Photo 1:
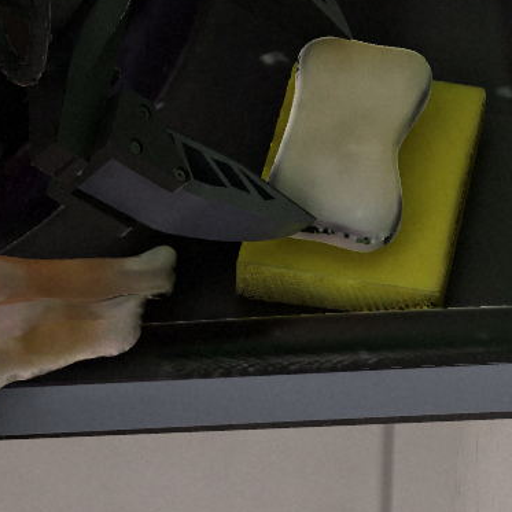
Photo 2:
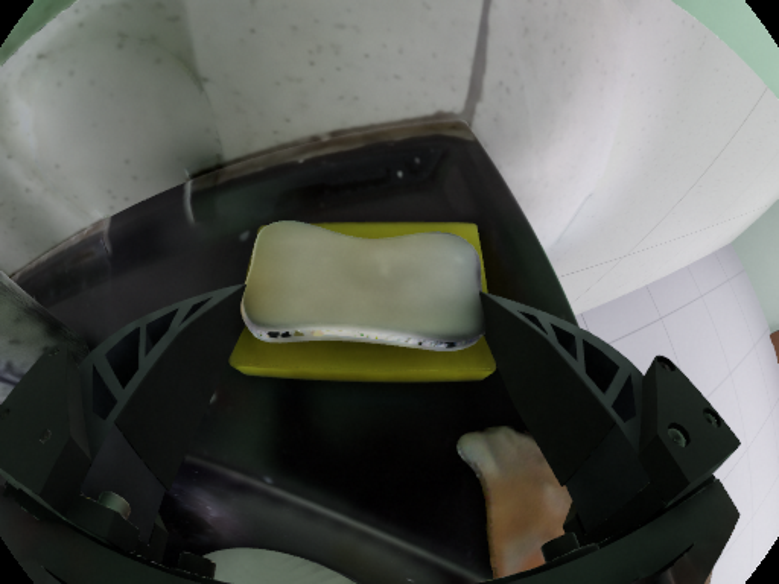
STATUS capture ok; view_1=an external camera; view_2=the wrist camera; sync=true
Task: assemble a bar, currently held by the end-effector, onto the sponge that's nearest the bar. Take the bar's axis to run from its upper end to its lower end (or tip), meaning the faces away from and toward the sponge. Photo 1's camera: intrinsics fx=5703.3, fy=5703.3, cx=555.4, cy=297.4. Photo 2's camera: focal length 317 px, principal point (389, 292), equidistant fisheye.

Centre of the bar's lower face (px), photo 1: (346, 157)
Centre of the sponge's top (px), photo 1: (365, 172)
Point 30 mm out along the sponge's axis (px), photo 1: (366, 108)
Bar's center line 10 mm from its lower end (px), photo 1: (348, 138)
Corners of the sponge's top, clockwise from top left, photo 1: (292, 57), (491, 83), (440, 291), (234, 263)
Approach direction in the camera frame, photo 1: [-0.04, 0.71, 0.70]
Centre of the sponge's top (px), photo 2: (360, 287)
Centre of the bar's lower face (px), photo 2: (367, 292)
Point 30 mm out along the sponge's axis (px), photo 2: (354, 247)
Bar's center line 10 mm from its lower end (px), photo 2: (369, 278)
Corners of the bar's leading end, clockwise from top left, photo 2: (270, 241), (465, 252), (480, 350), (249, 341)
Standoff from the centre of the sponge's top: 8.9 mm
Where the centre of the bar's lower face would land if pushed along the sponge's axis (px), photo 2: (368, 302)
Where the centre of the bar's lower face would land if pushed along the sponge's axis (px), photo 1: (345, 176)
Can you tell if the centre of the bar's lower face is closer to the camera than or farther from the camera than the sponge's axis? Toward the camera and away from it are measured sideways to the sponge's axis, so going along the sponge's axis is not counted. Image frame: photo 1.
Closer
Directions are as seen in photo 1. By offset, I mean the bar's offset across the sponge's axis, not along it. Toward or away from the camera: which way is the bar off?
Toward the camera
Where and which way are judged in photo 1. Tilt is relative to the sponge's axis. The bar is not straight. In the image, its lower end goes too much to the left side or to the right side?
left
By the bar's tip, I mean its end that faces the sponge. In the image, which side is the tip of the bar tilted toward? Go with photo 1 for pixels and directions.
Left
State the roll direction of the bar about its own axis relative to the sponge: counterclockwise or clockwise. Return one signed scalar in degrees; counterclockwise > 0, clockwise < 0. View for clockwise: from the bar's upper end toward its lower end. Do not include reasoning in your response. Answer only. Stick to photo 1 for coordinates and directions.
+0.3
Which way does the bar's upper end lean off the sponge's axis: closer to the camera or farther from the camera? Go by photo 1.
Closer
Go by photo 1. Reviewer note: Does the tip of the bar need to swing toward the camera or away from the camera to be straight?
The tip needs to swing 6.3° toward the camera.
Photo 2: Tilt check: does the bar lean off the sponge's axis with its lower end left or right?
Left
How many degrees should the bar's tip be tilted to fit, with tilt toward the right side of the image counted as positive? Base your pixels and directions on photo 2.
6.3°
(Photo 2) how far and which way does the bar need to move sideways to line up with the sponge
2.4 mm left
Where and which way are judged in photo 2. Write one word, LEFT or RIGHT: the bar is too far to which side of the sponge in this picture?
RIGHT
